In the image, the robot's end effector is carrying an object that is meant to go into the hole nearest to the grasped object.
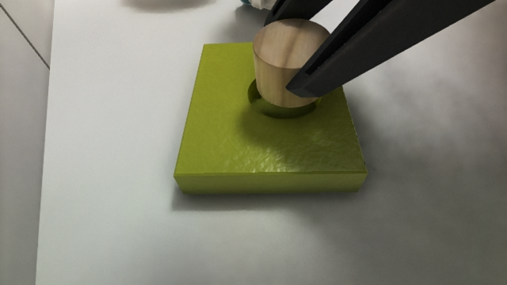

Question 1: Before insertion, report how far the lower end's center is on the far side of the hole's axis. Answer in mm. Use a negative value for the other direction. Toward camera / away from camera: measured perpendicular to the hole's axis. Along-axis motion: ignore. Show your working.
Lower end at (290, 82), hole at (284, 92)
Gap along the axis ≈ 9.2 mm
Pushed straight in, it lands at (289, 97)
Its miss has a component of 4.7 px towards the camera
Scale that way ≈ 1.38 px/mm
Offset = 4.7 / 1.38 = 3.4 mm
=> -3.4
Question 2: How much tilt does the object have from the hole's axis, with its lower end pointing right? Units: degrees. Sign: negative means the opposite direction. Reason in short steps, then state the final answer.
Lower end at (290, 82)
20 mm back along its center line: (292, 44)
If it were straight, that would be at (293, 42)
The difference has a component of 1.2 px left
At about 2.54 px/mm, that's 1.2 / 2.54 = 0.5 mm
Its back end leans asin(0.5 / 20) = 1° that way, so its lower end points right
=> 1
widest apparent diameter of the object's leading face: 69 px
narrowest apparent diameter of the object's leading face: 48 px
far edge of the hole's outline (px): (285, 69)
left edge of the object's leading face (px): (256, 81)
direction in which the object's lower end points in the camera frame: [0.08, 0.55, 0.83]
